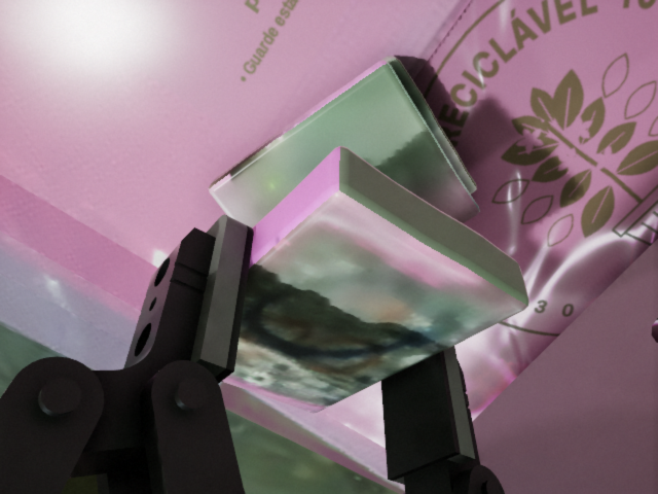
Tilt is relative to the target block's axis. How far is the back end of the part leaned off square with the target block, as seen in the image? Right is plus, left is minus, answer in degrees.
-3°

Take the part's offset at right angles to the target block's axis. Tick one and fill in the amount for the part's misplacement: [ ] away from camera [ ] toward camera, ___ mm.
Away from camera, 8.6 mm

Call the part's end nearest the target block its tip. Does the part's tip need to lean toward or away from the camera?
It needs to lean away from the camera.

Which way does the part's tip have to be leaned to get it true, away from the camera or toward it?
Away

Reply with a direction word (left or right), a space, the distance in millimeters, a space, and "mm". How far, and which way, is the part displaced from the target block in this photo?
left 6.1 mm

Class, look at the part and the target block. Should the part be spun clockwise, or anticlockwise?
clockwise

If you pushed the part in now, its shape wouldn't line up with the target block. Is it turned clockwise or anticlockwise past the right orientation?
It's turned anticlockwise past it.
